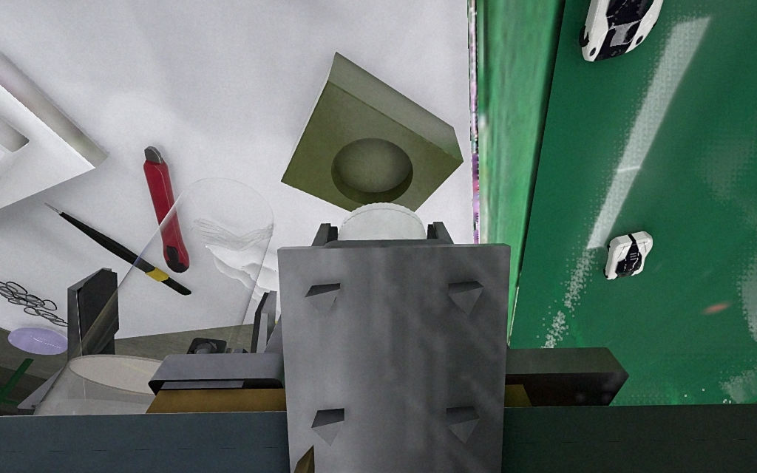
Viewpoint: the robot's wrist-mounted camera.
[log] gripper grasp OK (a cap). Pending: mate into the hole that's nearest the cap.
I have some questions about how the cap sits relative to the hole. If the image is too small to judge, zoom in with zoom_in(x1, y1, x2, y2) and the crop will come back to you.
zoom_in(250, 80, 480, 310)
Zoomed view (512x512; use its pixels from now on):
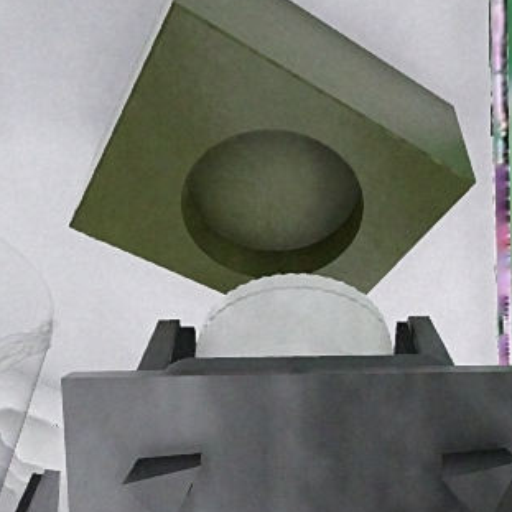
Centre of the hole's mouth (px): [272, 211]
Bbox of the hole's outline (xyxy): [180, 129, 363, 278]
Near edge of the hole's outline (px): [272, 129]
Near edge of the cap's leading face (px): [297, 272]
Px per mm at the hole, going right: 4.3
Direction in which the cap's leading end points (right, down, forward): [-0.01, -0.74, 0.67]
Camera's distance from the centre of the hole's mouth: 16.0 cm
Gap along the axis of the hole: 36.7 mm
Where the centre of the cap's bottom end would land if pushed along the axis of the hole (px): [294, 229]
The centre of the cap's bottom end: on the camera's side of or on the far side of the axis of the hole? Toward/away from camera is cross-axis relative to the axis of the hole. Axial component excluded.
Far side
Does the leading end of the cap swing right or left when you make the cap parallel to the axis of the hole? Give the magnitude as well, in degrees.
Right, 1°
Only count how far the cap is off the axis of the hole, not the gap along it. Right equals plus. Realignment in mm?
-5.3 mm
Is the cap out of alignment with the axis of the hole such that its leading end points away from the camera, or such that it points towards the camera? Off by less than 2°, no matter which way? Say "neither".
neither
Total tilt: 2°
